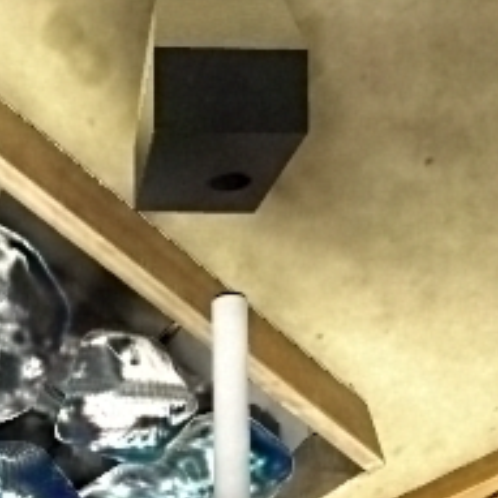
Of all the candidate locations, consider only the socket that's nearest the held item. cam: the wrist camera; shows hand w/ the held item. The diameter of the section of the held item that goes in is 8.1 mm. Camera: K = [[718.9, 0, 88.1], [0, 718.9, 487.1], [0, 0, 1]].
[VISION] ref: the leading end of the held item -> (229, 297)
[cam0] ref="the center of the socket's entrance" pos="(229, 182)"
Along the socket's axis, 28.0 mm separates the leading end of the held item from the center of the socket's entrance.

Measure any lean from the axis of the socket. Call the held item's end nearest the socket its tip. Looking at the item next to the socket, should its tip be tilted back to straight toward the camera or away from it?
Its tip should be tilted back toward the camera.

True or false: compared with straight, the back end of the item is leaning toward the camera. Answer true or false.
true

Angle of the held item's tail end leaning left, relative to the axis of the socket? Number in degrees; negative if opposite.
-1
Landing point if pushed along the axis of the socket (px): (229, 178)
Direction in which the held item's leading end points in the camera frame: [0.02, -0.99, 0.14]
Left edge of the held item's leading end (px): (212, 298)
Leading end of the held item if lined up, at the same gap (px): (229, 299)
